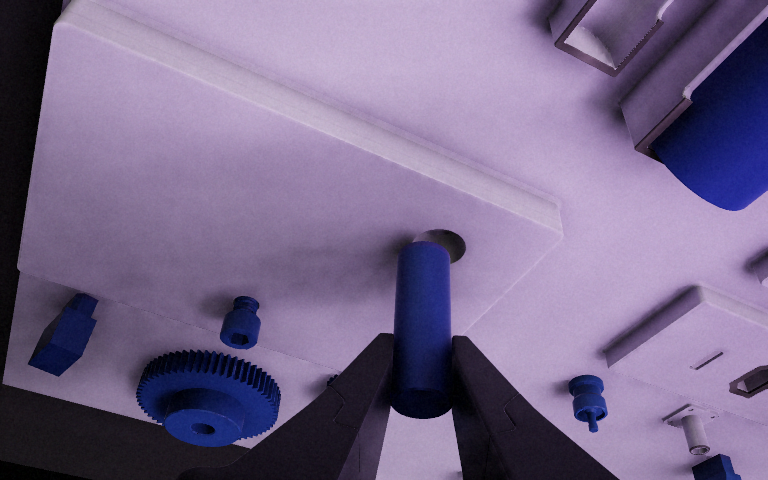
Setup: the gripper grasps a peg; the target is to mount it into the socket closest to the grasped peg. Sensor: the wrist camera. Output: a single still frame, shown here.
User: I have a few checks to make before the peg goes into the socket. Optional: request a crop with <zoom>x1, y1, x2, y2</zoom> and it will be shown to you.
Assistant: <zoom>260, 150, 580, 470</zoom>
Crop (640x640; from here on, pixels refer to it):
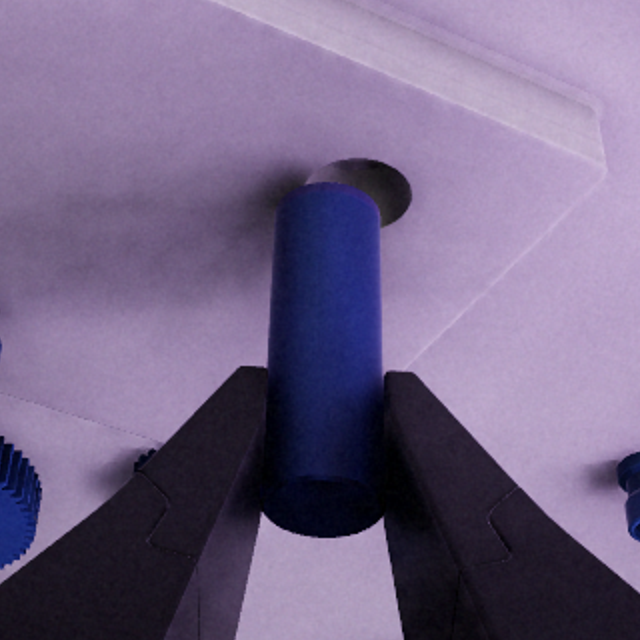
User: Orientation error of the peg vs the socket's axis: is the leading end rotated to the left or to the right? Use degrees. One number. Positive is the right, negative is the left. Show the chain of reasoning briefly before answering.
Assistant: Leading end at (327, 214)
30 mm back along its center line: (323, 381)
If it were straight, that would be at (325, 378)
The difference has a component of 1.7 px to the left
At about 7.35 px/mm, that's 1.7 / 7.35 = 0.2 mm
Its rear end leans asin(0.2 / 30) = 0° that way
Final answer: 0
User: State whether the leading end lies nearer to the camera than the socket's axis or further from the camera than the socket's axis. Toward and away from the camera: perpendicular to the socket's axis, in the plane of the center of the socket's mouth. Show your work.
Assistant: Leading end at (327, 214), socket at (356, 196)
Gap along the axis ≈ 6.6 mm
Pushed straight in, it lands at (327, 183)
Its miss has a component of 13.7 px nearer to the camera
Scale that way ≈ 4.38 px/mm
Offset = 13.7 / 4.38 = 3.1 mm
Final answer: Nearer
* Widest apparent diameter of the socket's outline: 108 px
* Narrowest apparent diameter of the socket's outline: 73 px
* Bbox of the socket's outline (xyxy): [303, 159, 411, 232]
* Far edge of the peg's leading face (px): (327, 248)
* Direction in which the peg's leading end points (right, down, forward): [0.06, -0.74, 0.67]
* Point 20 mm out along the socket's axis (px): (357, 297)
